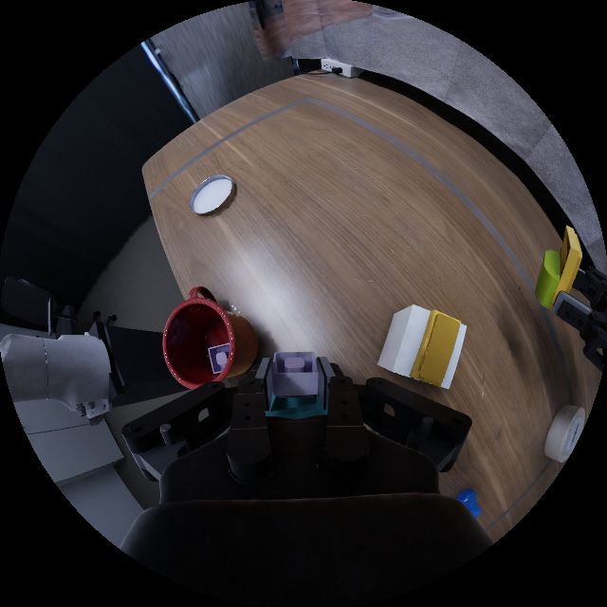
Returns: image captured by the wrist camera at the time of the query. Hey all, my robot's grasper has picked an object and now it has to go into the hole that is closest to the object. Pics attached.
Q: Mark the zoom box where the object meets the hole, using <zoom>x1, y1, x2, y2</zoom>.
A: <zoom>240, 340, 340, 440</zoom>
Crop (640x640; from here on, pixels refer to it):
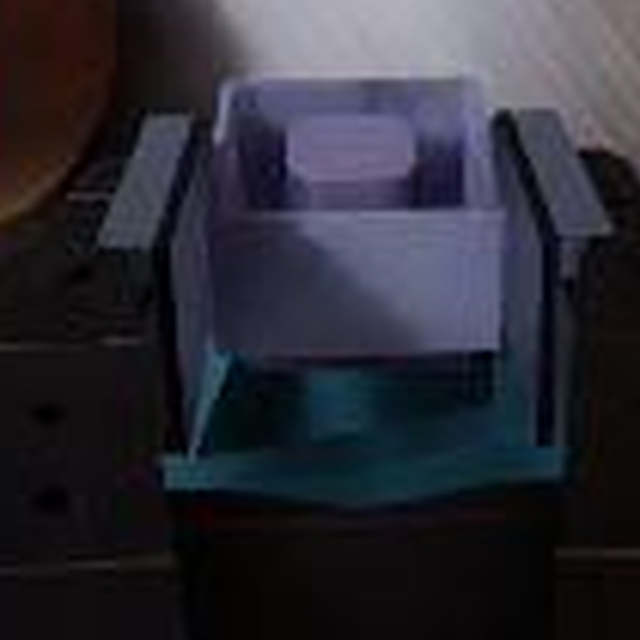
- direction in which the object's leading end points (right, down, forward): [0.01, 0.97, 0.25]
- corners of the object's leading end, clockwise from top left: (253, 245), (456, 240), (476, 368), (242, 374)
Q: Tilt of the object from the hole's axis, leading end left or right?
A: left
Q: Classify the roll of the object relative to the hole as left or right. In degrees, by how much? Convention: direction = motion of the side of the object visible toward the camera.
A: right, 5°
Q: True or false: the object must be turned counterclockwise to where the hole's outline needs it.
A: False
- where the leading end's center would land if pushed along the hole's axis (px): (373, 352)
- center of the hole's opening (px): (355, 358)
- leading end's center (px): (357, 304)
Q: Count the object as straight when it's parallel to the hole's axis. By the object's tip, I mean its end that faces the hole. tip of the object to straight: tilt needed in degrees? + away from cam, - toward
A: -13°
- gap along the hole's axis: 7.3 mm
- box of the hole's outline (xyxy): [193, 266, 494, 458]
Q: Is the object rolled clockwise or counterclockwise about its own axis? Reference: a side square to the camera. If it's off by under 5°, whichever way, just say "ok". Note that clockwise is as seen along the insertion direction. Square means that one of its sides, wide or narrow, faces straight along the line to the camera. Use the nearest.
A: ok
